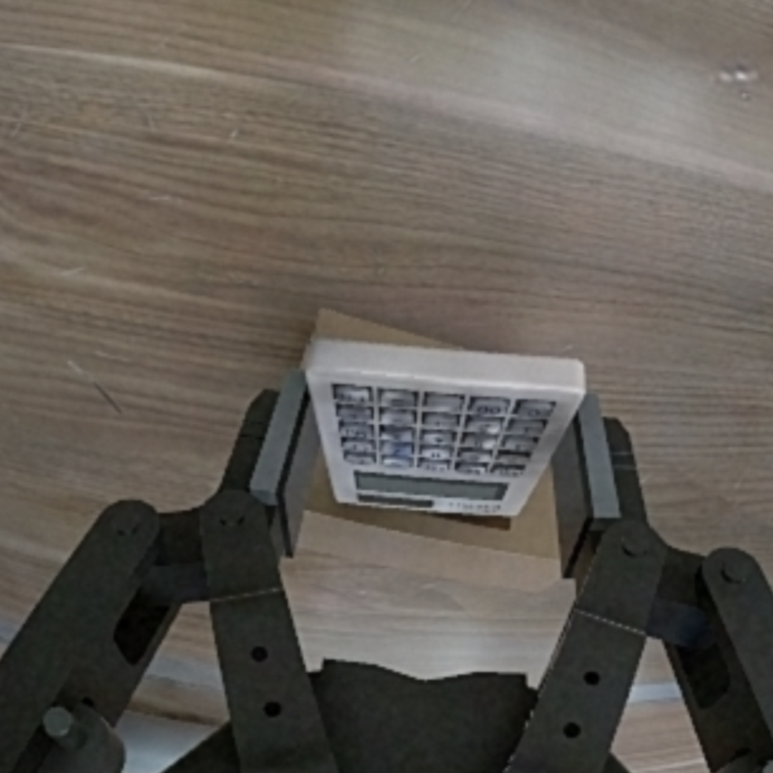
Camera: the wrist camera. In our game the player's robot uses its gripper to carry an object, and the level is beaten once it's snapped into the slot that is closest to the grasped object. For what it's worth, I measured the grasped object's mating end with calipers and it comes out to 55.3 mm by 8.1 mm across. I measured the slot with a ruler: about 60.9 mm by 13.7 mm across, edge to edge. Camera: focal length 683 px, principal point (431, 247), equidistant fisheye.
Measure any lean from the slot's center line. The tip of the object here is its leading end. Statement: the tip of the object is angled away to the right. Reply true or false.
true
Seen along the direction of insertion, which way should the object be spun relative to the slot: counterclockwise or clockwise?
It should be spun clockwise.
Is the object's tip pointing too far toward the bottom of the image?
No
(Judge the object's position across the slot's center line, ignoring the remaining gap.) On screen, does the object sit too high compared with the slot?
No
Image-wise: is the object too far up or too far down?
Too far down
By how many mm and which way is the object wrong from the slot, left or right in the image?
7 mm left
